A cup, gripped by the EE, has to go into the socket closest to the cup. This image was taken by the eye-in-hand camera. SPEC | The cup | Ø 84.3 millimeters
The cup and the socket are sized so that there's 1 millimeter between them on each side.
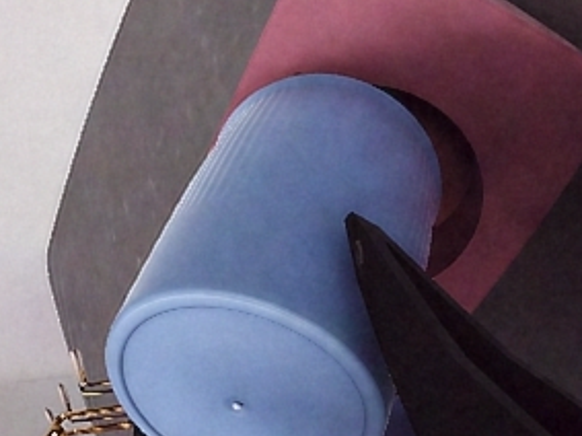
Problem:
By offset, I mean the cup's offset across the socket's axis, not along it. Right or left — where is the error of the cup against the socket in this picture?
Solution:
Left
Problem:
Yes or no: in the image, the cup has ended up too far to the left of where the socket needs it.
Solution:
Yes
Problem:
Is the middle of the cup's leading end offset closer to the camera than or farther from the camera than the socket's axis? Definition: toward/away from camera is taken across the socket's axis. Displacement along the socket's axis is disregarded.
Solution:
closer
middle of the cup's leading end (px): (323, 187)
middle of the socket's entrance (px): (366, 198)
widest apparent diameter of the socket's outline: 231 px
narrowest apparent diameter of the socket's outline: 207 px
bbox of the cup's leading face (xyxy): [214, 72, 441, 283]
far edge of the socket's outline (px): (335, 288)
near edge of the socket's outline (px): (401, 90)
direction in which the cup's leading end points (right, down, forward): [0.15, -0.24, 0.96]
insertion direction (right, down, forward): [0.16, -0.25, 0.96]
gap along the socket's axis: 4.3 mm
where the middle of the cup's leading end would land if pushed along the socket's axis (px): (325, 182)
